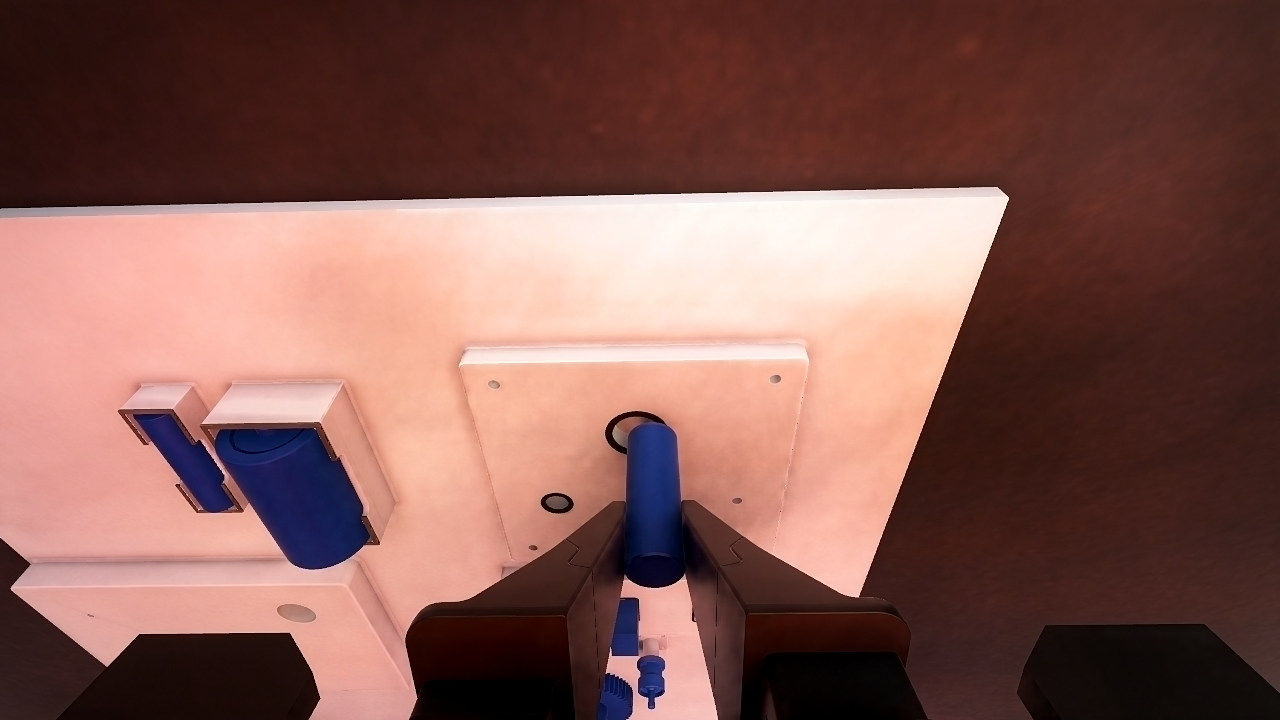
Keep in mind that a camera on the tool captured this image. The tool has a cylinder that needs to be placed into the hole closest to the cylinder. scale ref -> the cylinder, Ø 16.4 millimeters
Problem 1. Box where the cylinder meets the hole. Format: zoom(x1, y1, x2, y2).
zoom(490, 340, 750, 600)
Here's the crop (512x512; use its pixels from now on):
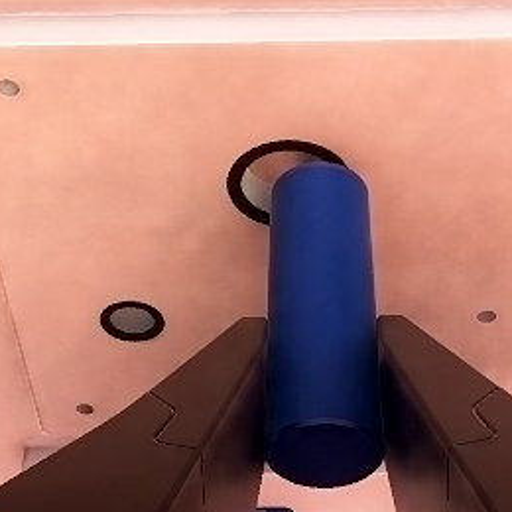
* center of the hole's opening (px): (289, 185)
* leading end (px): (319, 195)
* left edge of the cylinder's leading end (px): (270, 195)
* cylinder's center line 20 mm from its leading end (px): (321, 289)
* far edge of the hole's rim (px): (289, 219)
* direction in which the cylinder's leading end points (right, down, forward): [0.00, -0.62, 0.78]
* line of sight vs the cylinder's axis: 45.8°

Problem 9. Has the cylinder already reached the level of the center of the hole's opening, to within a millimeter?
no
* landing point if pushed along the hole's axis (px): (319, 159)

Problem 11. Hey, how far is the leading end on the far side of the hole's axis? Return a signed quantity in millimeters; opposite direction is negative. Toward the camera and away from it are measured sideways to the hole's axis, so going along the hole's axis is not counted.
-6.5

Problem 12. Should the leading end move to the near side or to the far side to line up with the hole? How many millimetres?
6.5 mm to the far side

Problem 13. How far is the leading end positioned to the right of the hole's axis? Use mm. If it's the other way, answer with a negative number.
5.1
